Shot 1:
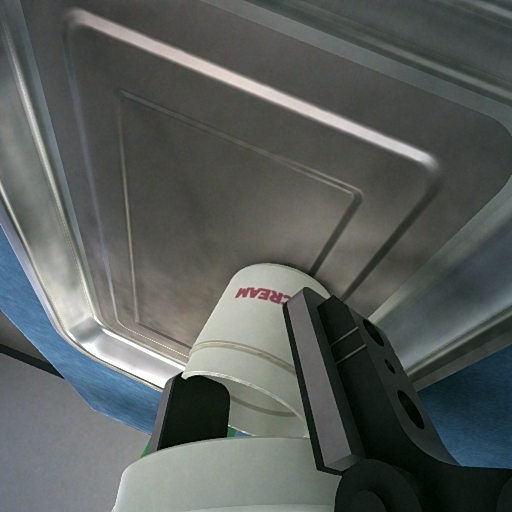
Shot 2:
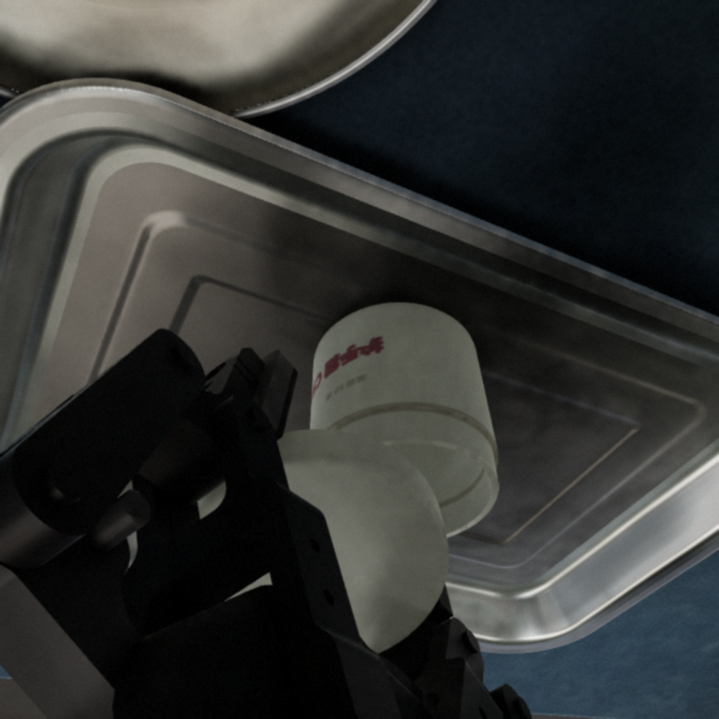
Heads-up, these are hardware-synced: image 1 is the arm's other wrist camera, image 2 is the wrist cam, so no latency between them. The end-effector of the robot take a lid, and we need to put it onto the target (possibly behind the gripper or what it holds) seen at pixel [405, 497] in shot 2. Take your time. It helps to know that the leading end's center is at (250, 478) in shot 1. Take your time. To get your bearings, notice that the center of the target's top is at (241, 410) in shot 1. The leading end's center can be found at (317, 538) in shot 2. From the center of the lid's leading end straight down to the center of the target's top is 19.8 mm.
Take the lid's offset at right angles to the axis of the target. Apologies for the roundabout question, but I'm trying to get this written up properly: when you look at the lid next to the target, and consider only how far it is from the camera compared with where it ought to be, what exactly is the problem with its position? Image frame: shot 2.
It's too close to the camera
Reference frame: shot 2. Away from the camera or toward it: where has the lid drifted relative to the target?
Toward it
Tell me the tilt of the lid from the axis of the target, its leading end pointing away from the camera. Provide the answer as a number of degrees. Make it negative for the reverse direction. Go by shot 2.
+22
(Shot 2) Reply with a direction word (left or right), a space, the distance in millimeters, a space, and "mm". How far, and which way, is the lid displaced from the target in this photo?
left 20.3 mm
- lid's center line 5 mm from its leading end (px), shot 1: (250, 507)
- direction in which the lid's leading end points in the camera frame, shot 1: [-0.04, -0.67, 0.74]
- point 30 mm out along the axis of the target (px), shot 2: (414, 613)
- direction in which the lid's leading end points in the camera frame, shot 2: [-0.06, -0.41, 0.91]
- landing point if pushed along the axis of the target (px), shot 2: (318, 462)
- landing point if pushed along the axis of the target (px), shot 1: (276, 392)
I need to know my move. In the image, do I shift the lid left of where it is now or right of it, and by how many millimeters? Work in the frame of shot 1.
Left of it, 7.6 mm
